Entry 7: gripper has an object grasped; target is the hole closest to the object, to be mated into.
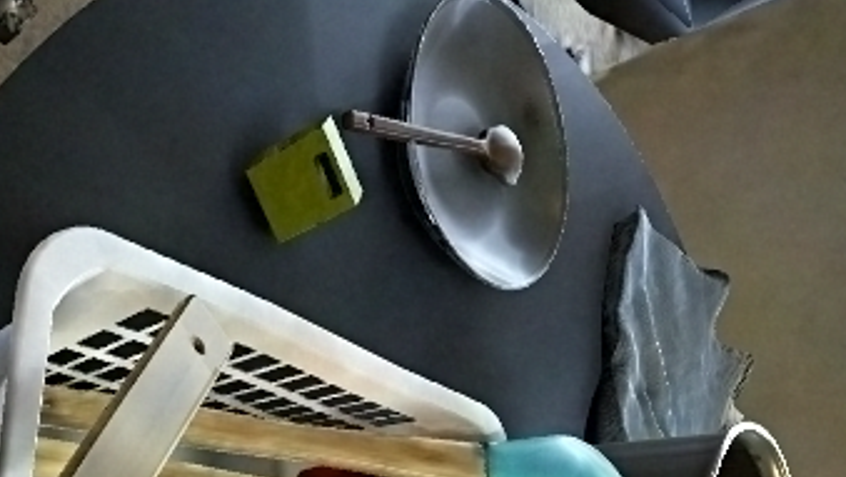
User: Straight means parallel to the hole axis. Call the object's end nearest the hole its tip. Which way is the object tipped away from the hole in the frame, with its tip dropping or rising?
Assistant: rising

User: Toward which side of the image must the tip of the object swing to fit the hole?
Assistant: Left
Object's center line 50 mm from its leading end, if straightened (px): (166, 389)
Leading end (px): (208, 324)
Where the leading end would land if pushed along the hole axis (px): (308, 168)

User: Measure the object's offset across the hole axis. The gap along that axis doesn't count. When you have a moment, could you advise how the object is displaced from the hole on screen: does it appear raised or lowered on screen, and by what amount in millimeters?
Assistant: Raised, 2 mm

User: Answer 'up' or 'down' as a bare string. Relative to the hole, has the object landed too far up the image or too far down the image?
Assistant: up
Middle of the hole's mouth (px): (328, 175)
